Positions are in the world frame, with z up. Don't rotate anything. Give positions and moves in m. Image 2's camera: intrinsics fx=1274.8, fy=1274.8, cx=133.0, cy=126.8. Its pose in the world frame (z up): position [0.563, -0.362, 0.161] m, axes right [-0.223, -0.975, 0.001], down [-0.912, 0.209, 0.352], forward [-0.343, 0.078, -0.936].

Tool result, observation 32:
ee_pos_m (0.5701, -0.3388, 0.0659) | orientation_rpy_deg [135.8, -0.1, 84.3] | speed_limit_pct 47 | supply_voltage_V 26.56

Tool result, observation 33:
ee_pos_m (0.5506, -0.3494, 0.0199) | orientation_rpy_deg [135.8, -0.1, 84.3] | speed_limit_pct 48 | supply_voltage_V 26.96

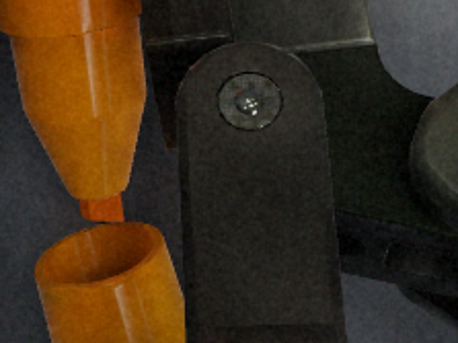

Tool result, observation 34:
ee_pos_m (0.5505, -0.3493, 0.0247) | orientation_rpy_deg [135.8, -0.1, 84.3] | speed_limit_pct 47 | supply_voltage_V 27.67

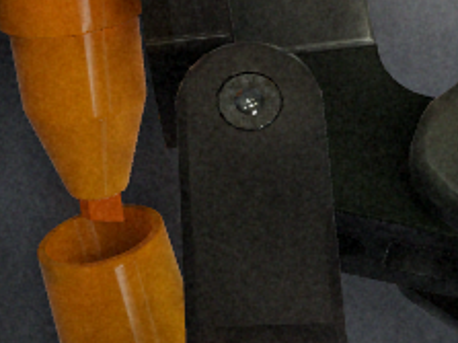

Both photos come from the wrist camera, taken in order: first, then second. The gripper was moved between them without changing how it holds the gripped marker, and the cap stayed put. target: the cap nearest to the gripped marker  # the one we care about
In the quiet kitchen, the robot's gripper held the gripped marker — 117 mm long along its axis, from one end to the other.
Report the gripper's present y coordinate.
-0.3493
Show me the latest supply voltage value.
27.67 V
